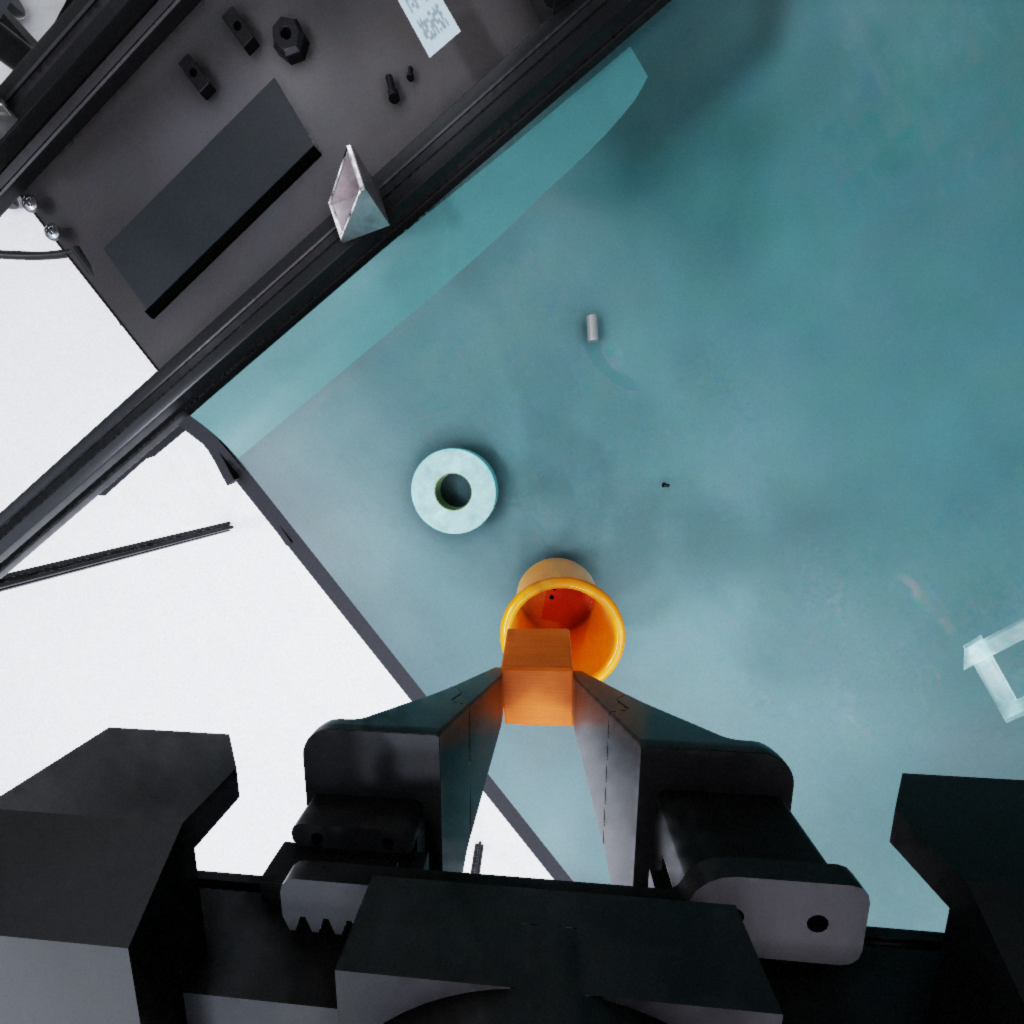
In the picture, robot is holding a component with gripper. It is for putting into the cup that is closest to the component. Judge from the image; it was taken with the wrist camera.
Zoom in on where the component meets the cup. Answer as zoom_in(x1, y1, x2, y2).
zoom_in(400, 430, 710, 740)
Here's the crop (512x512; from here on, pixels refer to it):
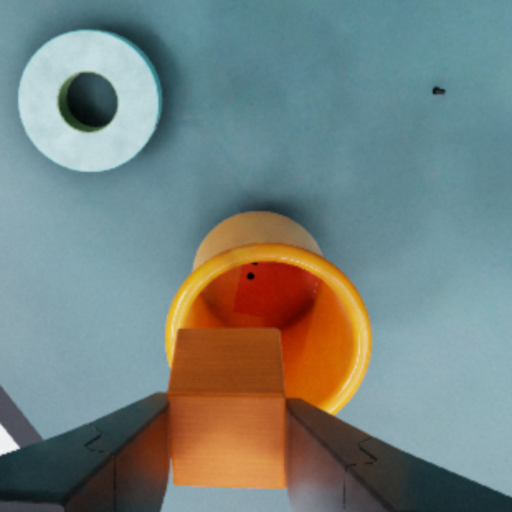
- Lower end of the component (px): (229, 369)
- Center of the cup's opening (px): (267, 344)
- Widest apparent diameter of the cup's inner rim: 176 px
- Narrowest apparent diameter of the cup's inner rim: 163 px
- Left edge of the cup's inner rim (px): (180, 348)
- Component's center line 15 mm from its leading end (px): (228, 411)
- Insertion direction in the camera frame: [0.06, -0.16, 0.99]
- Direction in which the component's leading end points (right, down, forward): [0.09, -0.30, 0.95]
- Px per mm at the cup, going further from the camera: 3.2
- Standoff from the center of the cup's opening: 23 mm
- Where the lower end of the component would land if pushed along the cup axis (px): (229, 329)

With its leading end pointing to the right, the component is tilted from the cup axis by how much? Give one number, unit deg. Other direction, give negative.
2

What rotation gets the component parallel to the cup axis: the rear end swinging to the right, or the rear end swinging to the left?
Right

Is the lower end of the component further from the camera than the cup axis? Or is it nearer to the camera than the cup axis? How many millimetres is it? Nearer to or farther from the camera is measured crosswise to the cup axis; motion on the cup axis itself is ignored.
5 mm nearer

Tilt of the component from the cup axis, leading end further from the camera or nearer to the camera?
Nearer

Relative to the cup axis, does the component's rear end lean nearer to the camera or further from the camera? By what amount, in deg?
8° further

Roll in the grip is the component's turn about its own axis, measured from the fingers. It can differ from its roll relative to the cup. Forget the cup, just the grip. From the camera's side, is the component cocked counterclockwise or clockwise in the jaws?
counterclockwise

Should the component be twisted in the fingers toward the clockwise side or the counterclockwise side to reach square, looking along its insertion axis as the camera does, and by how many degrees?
the clockwise side, 3 degrees
